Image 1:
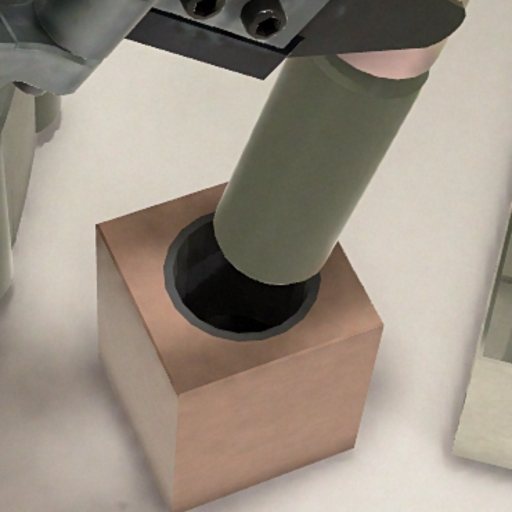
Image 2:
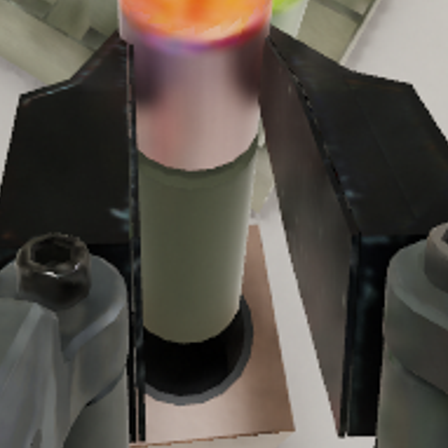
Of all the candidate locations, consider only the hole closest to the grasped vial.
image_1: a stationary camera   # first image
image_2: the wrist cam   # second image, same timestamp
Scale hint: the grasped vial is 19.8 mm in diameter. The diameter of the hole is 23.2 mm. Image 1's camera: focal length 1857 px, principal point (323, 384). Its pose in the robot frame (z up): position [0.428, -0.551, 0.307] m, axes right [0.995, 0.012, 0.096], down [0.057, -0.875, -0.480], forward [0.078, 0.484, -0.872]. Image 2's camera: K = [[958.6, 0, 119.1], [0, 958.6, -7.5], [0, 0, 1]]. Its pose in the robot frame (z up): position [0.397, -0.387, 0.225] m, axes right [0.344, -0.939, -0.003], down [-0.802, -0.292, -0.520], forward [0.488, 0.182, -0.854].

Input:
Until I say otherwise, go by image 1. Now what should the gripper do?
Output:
Tilt the grasped vial's back end 13 degrees left and 8 degrees to the near side, pivoting on its leading end. Shift the grasped vial 3.6 mm left and 1.4 mm to the near side. Then push it straight in.
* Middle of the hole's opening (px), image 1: (242, 273)
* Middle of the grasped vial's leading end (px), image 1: (267, 242)
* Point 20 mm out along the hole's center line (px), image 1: (249, 206)
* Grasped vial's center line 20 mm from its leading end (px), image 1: (307, 164)
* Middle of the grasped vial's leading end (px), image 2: (183, 295)
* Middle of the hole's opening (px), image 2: (181, 328)
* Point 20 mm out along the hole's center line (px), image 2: (187, 301)
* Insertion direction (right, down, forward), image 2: [0.00, 0.52, 0.85]
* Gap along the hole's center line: 8.3 mm
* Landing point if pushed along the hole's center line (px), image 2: (181, 307)
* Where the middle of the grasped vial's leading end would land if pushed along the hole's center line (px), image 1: (264, 268)
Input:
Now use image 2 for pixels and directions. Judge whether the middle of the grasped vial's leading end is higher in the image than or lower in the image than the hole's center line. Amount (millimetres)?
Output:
3.9 mm higher
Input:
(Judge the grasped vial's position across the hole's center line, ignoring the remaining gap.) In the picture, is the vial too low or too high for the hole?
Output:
It's too high in the picture.
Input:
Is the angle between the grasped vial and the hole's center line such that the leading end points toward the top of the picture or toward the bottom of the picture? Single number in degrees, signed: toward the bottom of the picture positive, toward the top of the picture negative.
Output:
15
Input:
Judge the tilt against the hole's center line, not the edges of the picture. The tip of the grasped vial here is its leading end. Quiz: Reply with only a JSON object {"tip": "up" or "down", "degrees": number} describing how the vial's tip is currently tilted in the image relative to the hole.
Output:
{"tip": "down", "degrees": 15}
